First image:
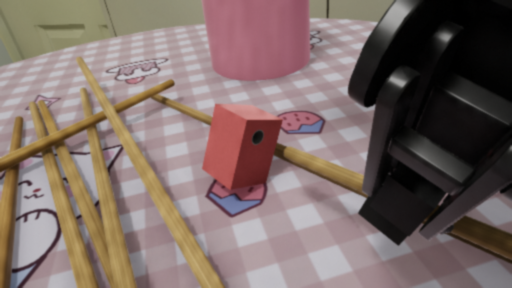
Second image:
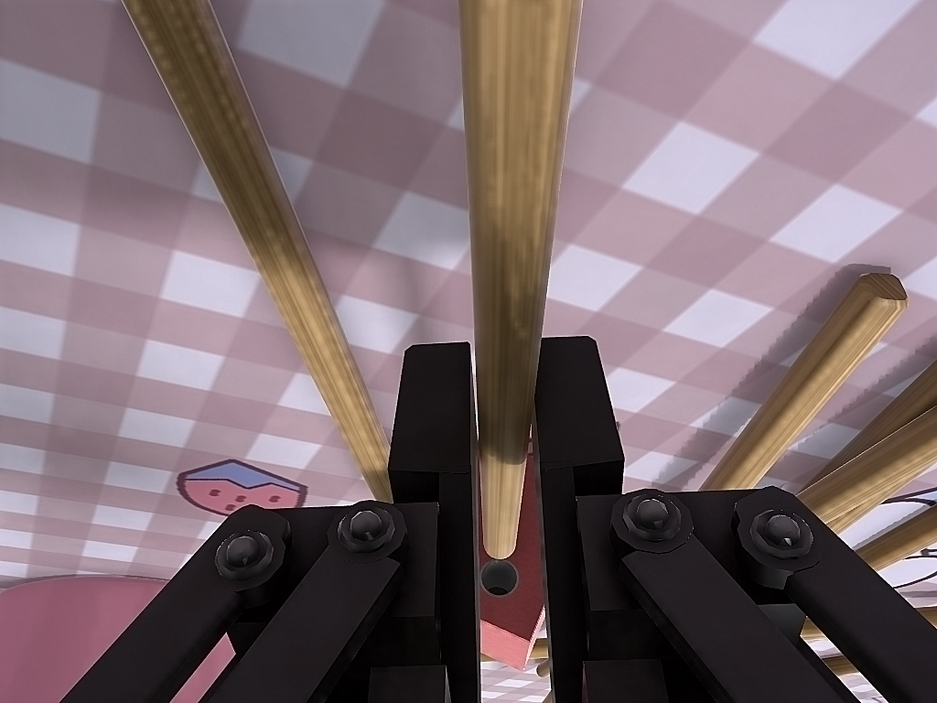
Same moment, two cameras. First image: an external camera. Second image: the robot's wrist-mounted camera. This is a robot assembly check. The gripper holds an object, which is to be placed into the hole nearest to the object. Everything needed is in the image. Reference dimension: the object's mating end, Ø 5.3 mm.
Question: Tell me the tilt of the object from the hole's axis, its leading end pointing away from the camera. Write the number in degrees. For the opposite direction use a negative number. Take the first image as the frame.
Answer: 3
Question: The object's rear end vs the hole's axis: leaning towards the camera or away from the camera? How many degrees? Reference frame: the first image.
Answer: 3° towards
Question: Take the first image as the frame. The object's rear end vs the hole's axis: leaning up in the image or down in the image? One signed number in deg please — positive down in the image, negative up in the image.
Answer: -4
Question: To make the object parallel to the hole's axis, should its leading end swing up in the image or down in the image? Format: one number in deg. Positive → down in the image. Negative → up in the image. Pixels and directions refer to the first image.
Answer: -4
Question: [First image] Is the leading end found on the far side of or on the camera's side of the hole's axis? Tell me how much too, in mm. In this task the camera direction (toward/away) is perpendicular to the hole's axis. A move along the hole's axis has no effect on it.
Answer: 0 mm
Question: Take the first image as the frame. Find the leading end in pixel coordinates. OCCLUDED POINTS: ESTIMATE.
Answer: x=286, y=151
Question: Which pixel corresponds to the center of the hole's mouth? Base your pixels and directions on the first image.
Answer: x=257, y=137
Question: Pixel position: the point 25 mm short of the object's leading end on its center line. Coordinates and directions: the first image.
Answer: x=337, y=172
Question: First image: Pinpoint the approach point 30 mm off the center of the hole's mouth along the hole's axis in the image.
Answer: x=309, y=165
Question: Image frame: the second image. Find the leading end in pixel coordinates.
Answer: x=499, y=545
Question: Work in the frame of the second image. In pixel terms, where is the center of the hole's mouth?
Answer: x=499, y=577
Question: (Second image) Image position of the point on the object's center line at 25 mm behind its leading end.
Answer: x=501, y=496
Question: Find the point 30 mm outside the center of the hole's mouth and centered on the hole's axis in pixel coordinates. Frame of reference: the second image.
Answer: x=505, y=513
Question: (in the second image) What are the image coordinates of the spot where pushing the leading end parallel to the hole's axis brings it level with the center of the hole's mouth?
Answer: x=496, y=579
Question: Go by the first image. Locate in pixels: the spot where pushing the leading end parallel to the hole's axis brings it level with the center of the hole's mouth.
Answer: x=258, y=136
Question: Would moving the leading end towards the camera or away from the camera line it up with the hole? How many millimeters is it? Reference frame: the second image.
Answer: 0 mm
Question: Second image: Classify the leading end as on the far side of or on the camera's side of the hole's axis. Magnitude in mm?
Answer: 0 mm
